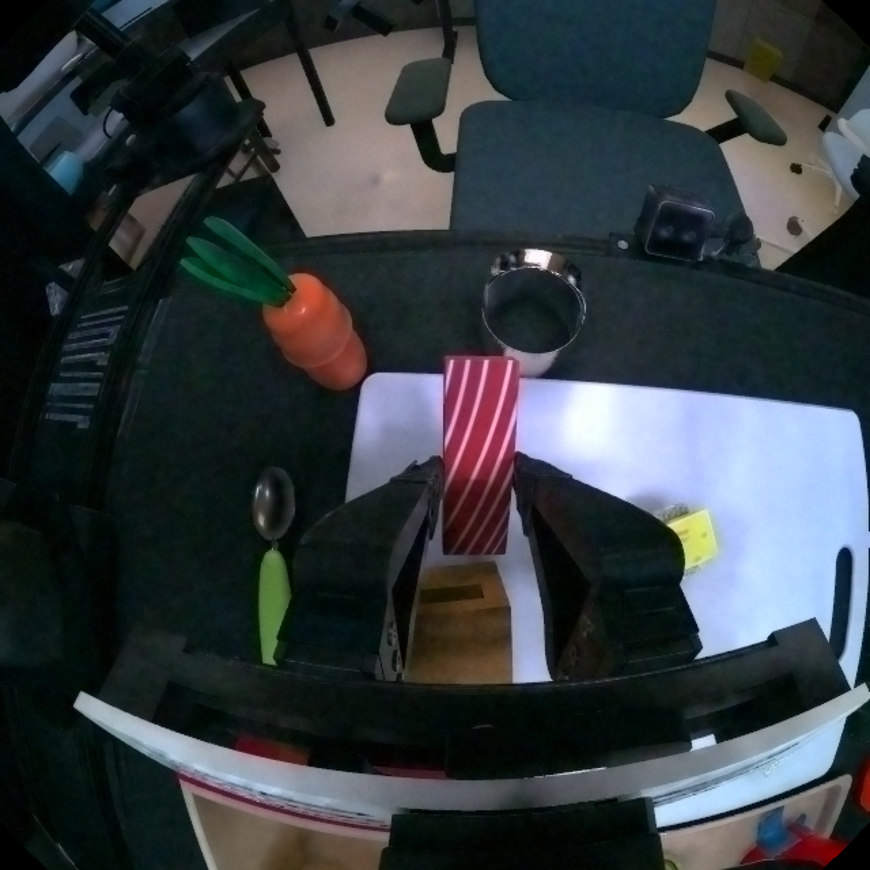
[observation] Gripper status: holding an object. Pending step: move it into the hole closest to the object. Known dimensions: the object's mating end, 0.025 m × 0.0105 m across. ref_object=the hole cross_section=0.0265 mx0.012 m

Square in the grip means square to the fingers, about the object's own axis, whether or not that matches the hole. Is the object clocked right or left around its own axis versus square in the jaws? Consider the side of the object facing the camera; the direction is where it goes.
right

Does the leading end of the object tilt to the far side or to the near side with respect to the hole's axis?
far side

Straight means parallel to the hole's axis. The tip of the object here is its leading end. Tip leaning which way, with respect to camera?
Away from the camera.

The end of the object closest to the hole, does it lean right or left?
It leans left.

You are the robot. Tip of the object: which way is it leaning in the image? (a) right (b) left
b

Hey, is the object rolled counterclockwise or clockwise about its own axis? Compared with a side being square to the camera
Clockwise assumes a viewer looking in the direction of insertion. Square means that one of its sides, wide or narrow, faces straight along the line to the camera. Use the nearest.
counterclockwise

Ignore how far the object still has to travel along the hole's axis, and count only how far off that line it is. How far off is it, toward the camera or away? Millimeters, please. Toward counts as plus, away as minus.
-9.9 mm

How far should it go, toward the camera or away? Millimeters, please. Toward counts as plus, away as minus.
+9.9 mm
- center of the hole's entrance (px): (448,594)
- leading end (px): (473,548)
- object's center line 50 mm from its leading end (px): (479,430)
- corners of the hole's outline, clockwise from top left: (415,590), (480,584), (483,598), (414,604)
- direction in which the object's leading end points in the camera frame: [0.00, 0.95, 0.32]
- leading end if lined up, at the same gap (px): (445,561)
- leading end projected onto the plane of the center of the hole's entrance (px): (475,580)
